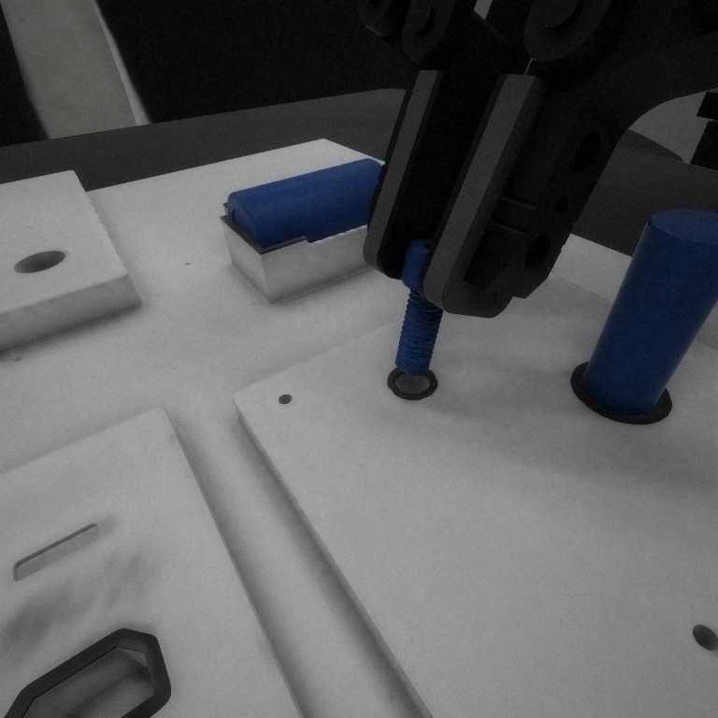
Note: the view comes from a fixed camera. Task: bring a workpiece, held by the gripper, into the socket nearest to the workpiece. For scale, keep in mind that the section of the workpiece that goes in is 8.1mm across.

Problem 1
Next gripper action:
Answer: Swing the workpiece's back end 8.6° left and 12.0° towards the camera, pivoting on its lower end. Shift the workpiece 2.8 mm away from the camera. Then slide it straight in.
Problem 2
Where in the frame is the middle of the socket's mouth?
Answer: (412, 381)
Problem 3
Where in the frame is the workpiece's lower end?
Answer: (411, 366)
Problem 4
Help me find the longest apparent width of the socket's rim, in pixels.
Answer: 35
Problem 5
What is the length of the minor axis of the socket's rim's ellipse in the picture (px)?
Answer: 24
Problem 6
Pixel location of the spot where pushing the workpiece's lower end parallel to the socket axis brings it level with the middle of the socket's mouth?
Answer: (410, 389)
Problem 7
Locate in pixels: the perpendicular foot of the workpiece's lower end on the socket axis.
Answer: (413, 358)
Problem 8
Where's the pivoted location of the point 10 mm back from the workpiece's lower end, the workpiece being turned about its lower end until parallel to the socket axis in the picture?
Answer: (413, 333)
